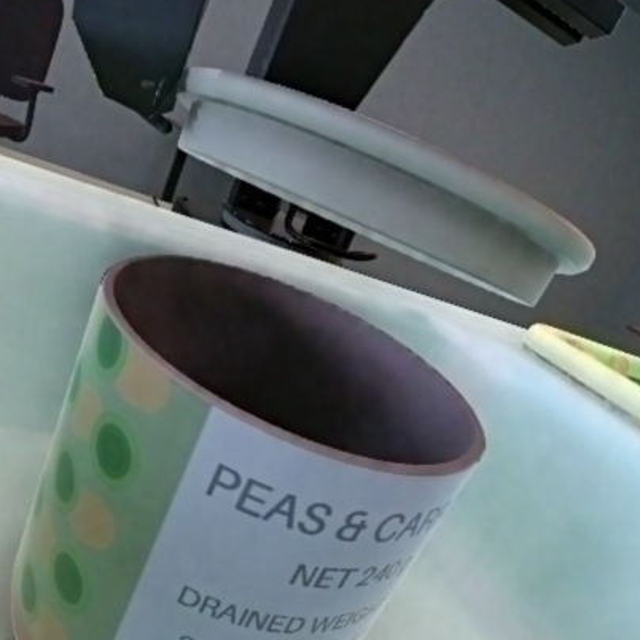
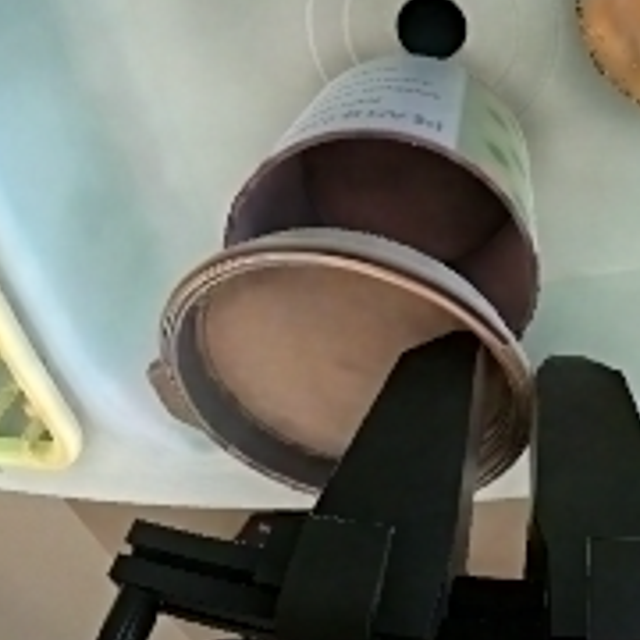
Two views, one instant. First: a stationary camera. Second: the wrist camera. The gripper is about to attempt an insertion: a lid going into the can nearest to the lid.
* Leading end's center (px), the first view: (349, 226)
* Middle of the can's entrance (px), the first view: (299, 337)
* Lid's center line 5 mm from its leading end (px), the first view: (363, 196)
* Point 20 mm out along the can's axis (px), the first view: (353, 221)
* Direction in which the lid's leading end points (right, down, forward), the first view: [-0.40, 0.89, 0.22]
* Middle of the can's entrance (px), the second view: (375, 282)
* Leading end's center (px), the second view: (350, 365)
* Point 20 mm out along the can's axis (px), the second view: (355, 347)
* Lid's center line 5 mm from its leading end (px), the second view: (343, 386)
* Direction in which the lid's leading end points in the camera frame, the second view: [0.16, -0.55, 0.82]
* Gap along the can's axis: 19 mm
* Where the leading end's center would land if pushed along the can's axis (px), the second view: (368, 304)
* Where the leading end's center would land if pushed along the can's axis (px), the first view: (303, 327)
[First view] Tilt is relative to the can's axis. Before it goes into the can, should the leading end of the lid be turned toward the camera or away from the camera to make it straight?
away
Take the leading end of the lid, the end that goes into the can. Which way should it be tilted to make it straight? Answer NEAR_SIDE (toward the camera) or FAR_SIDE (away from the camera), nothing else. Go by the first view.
FAR_SIDE
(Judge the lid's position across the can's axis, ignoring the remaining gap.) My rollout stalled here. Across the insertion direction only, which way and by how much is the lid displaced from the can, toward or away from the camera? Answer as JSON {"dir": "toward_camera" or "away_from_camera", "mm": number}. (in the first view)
{"dir": "away_from_camera", "mm": 6}
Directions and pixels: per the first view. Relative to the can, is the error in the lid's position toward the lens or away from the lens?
Away from the lens
